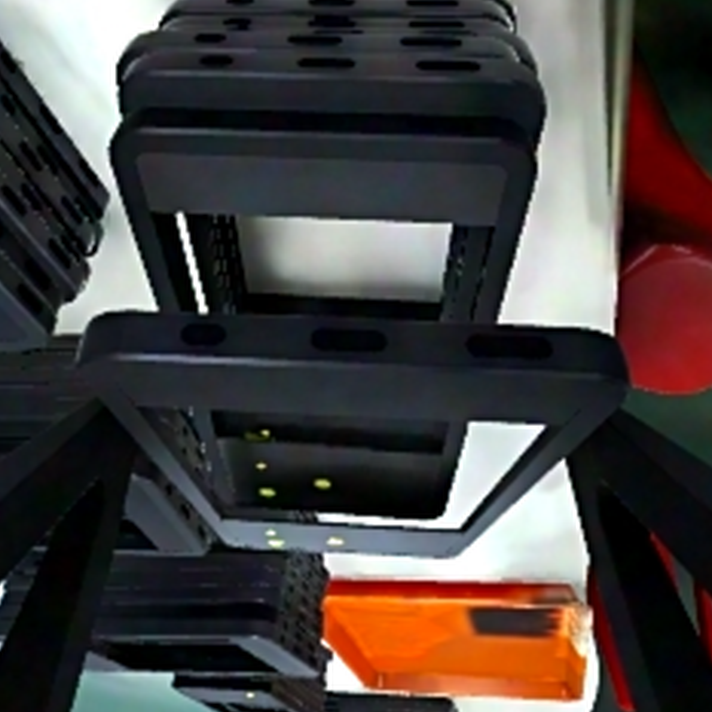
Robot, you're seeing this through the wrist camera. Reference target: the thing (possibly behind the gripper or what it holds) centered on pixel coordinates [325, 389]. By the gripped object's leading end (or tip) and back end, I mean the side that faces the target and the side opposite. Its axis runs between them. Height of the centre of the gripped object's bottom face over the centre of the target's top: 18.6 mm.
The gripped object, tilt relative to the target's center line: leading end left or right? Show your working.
Leading end at (343, 469)
10 mm back along its center line: (342, 516)
If it were straight, that would be at (341, 513)
The difference has a component of 1.5 px right
At about 4.49 px/mm, that's 1.5 / 4.49 = 0.3 mm
Its back end leans asin(0.3 / 10) = 2° that way, so its leading end points left
Final answer: Left
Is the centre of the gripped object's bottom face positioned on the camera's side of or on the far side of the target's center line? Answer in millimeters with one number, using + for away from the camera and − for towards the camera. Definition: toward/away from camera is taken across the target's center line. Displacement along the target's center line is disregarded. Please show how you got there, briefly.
Leading end at (343, 469), target at (325, 389)
Gap along the axis ≈ 18.6 mm
Pushed straight on, it lands at (347, 396)
Its miss has a component of 5.3 px away from the camera
Scale that way ≈ 2.03 px/mm
Offset = 5.3 / 2.03 = 2.6 mm
Final answer: +2.6
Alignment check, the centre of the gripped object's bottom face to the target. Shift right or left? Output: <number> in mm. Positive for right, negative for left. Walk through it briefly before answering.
Leading end at (343, 469), target at (325, 389)
Gap along the axis ≈ 18.6 mm
Pushed straight on, it lands at (347, 396)
Its miss has a component of 22.9 px right
Scale that way ≈ 3.96 px/mm
Offset = 22.9 / 3.96 = 5.8 mm
Final answer: -5.8
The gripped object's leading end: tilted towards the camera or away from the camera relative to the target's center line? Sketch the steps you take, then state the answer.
Leading end at (343, 469)
10 mm back along its center line: (342, 516)
If it were straight, that would be at (341, 513)
The difference has a component of 3.1 px away from the camera
At about 1.73 px/mm, that's 3.1 / 1.73 = 1.8 mm
Its back end leans asin(1.8 / 10) = 10° that way, so its leading end points towards the camera
Final answer: Towards
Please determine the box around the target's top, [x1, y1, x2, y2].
[93, 126, 551, 524]
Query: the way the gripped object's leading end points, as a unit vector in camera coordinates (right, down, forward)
[0.05, -0.81, 0.59]
